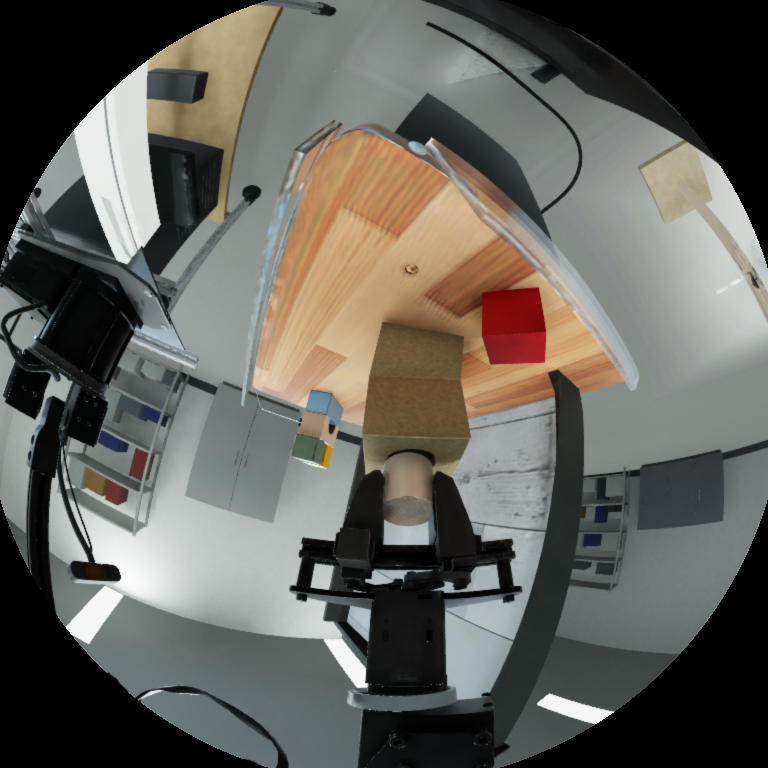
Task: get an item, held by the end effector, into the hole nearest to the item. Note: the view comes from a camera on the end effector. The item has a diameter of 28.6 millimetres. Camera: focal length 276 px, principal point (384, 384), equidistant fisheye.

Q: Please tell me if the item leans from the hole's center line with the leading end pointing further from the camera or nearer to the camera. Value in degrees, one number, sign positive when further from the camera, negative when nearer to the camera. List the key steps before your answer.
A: Leading end at (407, 469)
30 mm back along its center line: (407, 512)
If it were straight, that would be at (407, 519)
The difference has a component of 4.3 px nearer to the camera
At about 0.54 px/mm, that's 4.3 / 0.54 = 8.0 mm
Its tail end leans asin(8.0 / 30) = 15° that way, so its leading end points further from the camera
Answer: 15
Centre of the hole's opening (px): (411, 461)
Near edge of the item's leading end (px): (407, 451)
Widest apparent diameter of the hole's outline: 51 px
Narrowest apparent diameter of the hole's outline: 24 px
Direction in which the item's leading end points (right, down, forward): [0.06, -0.51, 0.86]
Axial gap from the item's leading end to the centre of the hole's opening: 3.7 mm
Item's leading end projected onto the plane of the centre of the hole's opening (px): (407, 463)
